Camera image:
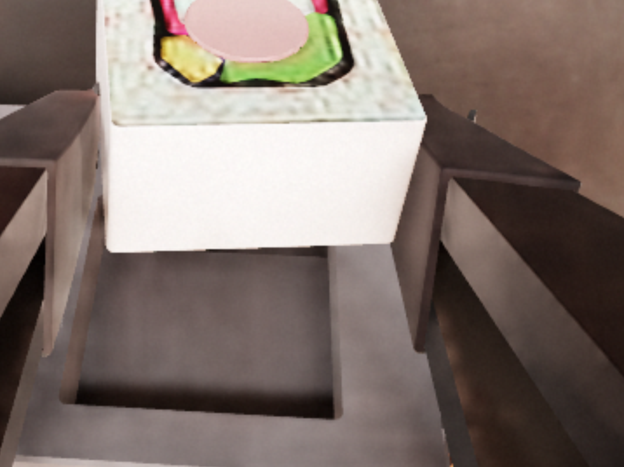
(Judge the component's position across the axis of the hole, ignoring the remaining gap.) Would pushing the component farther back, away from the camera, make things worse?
Yes
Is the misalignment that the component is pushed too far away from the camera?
Yes
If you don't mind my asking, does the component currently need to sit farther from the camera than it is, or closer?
closer
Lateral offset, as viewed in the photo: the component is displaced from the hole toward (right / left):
Right
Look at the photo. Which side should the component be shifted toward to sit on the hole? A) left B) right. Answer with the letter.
A
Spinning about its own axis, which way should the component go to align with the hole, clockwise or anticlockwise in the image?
It should go clockwise.
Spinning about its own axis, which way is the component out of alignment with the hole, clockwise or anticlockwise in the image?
It's out anticlockwise.
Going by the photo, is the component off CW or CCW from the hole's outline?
It's off 10° CCW.
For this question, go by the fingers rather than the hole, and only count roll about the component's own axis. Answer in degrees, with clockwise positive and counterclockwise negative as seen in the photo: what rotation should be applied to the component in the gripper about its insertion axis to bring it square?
+9°
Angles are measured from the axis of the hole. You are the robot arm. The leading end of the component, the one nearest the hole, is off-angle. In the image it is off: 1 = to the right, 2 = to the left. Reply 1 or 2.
2
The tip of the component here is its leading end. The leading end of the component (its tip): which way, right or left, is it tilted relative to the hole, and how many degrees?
Left, 5°
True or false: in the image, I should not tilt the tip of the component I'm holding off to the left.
True
